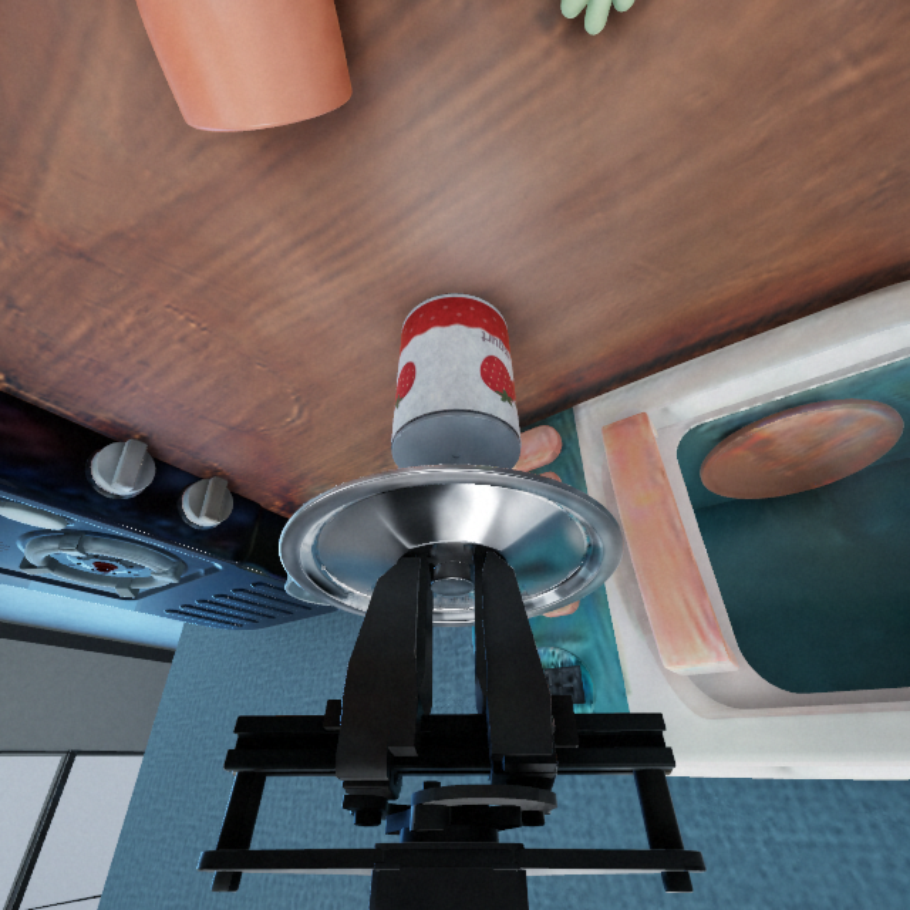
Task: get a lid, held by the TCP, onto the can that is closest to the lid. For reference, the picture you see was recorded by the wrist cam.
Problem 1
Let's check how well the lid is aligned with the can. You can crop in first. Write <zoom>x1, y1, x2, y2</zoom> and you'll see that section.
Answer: <zoom>220, 340, 650, 770</zoom>
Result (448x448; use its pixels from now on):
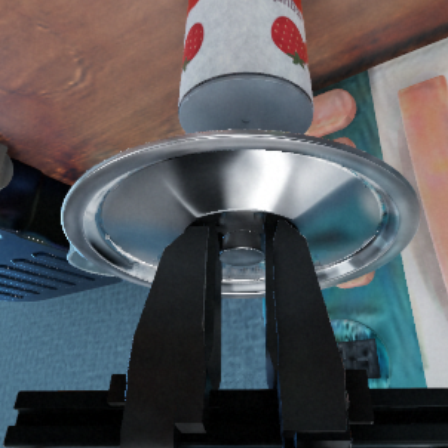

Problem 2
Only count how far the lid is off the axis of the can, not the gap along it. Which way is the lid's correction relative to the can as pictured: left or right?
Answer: Right

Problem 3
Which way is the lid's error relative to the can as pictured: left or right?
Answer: Left

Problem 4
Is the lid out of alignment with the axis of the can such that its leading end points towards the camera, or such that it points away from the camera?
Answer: away

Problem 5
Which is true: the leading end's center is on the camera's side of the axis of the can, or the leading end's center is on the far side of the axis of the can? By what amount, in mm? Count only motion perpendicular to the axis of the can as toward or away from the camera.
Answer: far side, 0.8 mm

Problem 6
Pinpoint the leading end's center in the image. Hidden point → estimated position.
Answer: (241, 226)

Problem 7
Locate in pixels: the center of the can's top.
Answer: (246, 121)

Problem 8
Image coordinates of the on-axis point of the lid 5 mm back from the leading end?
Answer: (242, 242)

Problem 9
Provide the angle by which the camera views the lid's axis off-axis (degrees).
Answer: 63.3 deg

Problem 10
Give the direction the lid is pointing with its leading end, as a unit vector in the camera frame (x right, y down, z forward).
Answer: [-0.01, -0.77, 0.63]

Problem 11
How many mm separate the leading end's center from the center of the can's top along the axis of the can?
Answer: 36.4 mm

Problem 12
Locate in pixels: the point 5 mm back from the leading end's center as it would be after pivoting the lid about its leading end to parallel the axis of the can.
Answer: (241, 243)

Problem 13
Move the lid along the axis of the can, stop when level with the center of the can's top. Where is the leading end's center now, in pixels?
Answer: (241, 122)
